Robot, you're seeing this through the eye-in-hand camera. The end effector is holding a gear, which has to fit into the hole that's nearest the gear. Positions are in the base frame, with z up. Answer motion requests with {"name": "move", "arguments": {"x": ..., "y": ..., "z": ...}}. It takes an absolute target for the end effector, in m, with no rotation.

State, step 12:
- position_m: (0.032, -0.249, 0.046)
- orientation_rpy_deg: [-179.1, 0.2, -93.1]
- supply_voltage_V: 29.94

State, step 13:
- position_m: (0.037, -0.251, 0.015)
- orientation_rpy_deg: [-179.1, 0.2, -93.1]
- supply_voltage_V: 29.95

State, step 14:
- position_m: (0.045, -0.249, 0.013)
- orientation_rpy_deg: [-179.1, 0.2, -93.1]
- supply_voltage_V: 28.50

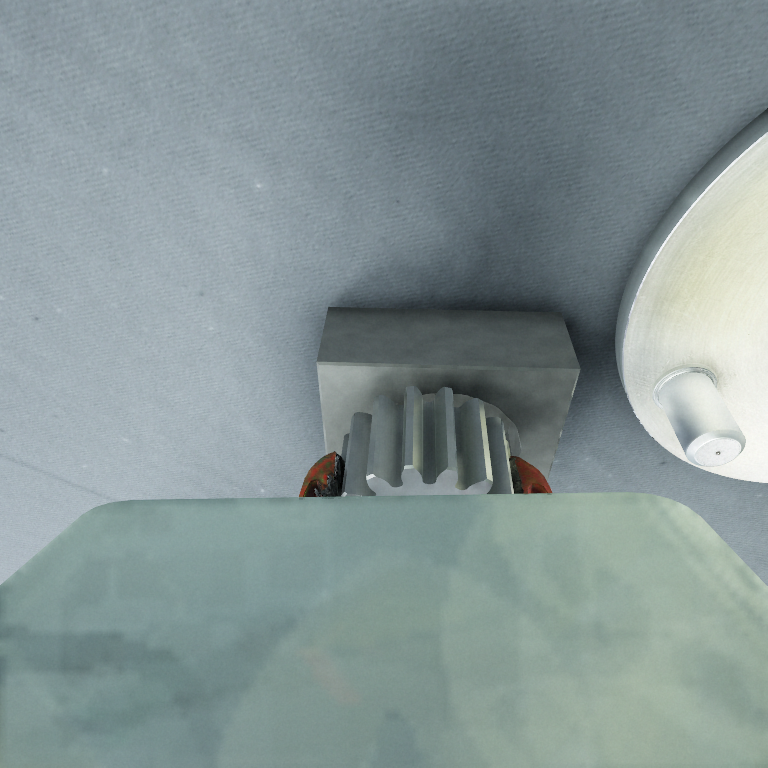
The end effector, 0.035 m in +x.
{"name": "move", "arguments": {"x": 0.080, "y": -0.249, "z": 0.013}}
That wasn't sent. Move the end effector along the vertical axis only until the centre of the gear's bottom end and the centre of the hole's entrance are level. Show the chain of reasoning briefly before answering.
Now at (0.045, -0.249, 0.013)
Move by (0.000, 0.000, -0.008)
x: 0.045 + 0.000 = 0.045
y: -0.249 + 0.000 = -0.249
z: 0.013 - 0.008 = 0.005
Answer: {"name": "move", "arguments": {"x": 0.045, "y": -0.249, "z": 0.005}}
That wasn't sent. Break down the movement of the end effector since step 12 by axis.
(0.013, 0.000, -0.033)
